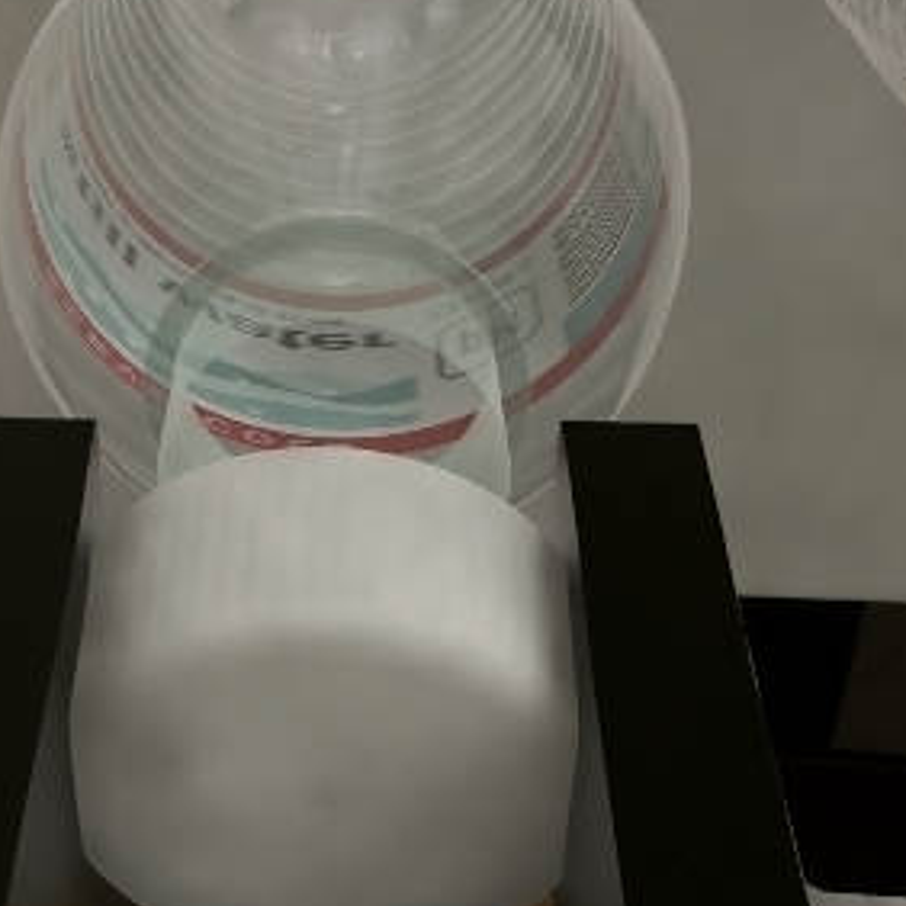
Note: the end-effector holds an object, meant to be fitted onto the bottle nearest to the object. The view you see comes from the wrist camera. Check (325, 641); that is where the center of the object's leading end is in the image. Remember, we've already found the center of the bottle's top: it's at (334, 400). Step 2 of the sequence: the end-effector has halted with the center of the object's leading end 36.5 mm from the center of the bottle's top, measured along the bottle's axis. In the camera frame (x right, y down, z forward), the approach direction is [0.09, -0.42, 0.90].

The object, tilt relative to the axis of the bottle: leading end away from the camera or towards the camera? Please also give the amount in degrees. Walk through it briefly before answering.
Leading end at (325, 641)
10 mm back along its center line: (321, 790)
If it were straight, that would be at (321, 763)
The difference has a component of 29.3 px away from the camera
At about 16.04 px/mm, that's 29.3 / 16.04 = 1.8 mm
Its back end leans asin(1.8 / 10) = 10° that way, so its leading end points towards the camera
Answer: towards, 10°

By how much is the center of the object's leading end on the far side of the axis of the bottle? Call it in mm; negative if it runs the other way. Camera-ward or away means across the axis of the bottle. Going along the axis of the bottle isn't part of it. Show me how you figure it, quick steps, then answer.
Leading end at (325, 641), bottle at (334, 400)
Gap along the axis ≈ 36.5 mm
Pushed straight on, it lands at (335, 337)
Its miss has a component of 63.3 px towards the camera
Scale that way ≈ 12.19 px/mm
Offset = 63.3 / 12.19 = 5.2 mm
Answer: -5.2
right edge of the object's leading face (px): (584, 653)
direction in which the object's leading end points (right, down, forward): [0.08, -0.58, 0.81]
